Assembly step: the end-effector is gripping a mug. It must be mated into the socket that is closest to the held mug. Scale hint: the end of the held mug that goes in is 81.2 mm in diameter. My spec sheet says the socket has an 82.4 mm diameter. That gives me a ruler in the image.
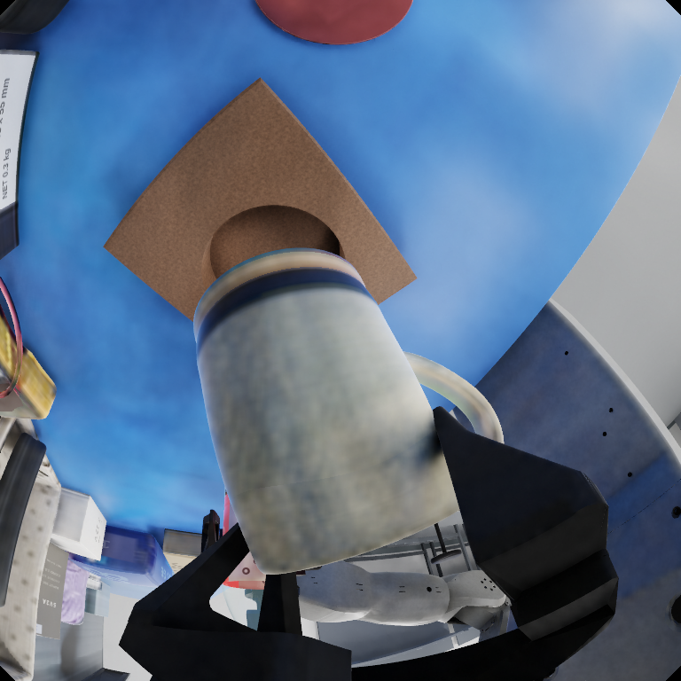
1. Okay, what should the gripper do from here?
Tilt the mug's tail end 14° left and 16° towards the camera, pivoting on its leading end. Shift the mug 4.1 mm left. Then push it straight in.
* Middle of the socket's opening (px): (273, 275)
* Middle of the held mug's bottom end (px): (281, 317)
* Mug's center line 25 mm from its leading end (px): (296, 362)
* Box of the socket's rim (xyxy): [202, 204, 346, 333]
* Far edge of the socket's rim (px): (273, 333)
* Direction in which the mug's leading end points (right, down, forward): [-0.35, -0.80, 0.49]
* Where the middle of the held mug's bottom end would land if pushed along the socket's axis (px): (281, 275)
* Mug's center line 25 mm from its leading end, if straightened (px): (282, 353)
